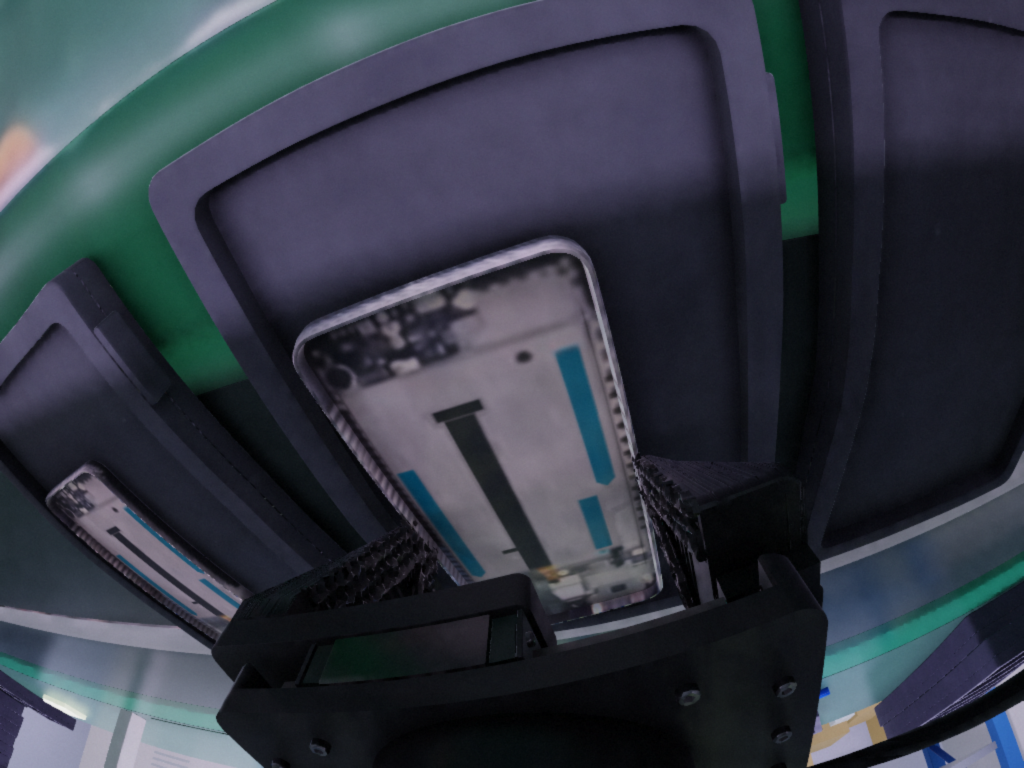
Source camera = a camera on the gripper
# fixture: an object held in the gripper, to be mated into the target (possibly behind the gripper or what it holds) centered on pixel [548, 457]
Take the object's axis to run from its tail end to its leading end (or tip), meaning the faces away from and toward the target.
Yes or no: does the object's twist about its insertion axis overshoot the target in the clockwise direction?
No
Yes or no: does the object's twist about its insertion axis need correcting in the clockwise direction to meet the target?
Yes
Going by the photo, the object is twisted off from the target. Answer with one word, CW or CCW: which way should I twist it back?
CW
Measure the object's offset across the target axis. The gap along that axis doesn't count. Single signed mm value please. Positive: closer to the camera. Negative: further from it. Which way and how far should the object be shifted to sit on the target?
11.1
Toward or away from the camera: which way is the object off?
Away from the camera
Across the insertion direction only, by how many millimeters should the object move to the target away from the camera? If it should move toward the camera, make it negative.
-11.1 mm
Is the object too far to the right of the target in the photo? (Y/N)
N
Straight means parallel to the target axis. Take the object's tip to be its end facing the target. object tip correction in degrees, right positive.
3
